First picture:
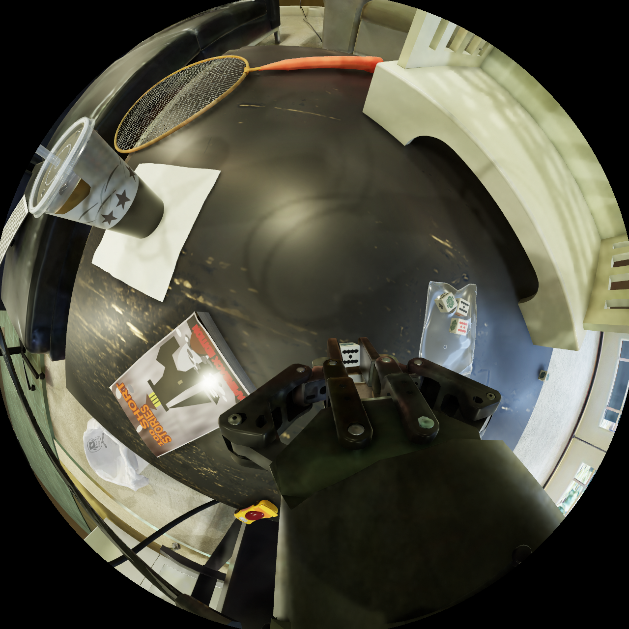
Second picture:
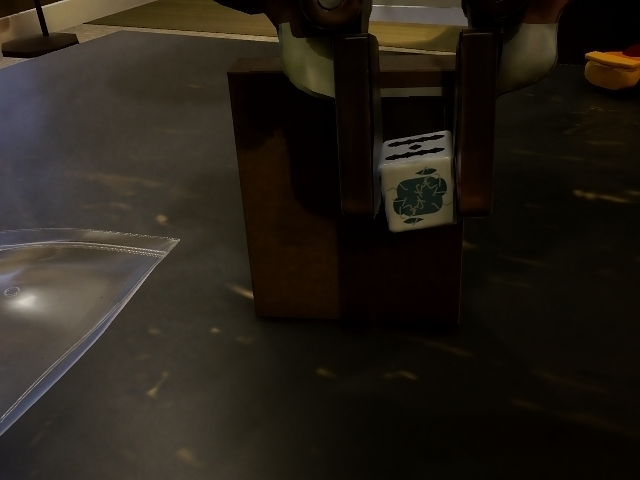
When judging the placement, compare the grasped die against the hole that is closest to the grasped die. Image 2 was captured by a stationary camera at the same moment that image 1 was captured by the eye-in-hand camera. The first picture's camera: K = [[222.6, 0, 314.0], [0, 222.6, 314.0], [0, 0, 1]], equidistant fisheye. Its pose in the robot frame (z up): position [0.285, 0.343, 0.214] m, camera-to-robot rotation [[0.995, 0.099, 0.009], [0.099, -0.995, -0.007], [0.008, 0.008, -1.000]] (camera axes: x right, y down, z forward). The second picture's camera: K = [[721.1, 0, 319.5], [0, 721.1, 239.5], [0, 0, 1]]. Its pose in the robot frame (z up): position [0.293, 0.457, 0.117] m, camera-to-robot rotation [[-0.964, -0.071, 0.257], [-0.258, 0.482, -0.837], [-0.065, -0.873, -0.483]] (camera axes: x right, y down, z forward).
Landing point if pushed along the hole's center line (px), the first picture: (346, 377)
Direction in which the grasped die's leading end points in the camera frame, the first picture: [0.03, 1.00, 0.01]
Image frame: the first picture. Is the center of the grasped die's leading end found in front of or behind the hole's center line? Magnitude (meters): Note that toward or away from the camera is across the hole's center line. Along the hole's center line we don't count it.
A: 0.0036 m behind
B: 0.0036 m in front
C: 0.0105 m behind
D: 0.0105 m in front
A
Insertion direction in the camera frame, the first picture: [0.02, 1.00, 0.01]
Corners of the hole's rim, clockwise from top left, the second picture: (367, 96), (445, 95), (443, 169), (369, 168)
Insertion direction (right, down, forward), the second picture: [0.14, -0.49, 0.86]
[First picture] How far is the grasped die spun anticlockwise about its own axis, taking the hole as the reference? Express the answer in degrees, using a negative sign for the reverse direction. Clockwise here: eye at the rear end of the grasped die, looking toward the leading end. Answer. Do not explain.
+9
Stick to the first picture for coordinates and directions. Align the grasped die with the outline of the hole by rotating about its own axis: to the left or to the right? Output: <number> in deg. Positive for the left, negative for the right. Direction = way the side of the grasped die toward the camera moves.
+9
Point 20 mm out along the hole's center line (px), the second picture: (402, 167)
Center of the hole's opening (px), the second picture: (406, 133)
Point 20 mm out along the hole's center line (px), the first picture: (353, 352)
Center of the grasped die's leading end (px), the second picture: (421, 166)
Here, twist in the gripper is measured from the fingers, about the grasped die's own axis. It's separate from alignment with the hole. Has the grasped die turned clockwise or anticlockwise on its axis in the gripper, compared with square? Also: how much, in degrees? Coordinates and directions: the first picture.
8° anticlockwise
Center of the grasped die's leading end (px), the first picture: (347, 364)
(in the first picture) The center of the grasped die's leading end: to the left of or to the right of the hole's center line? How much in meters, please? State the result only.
0.0045 m left
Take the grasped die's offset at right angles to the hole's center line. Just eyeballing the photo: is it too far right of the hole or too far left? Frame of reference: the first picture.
It's too far left.
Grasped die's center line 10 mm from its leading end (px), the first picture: (347, 351)
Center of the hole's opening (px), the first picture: (352, 378)
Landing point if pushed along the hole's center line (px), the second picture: (422, 150)
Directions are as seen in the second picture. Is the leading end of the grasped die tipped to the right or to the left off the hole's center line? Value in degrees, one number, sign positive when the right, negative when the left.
0
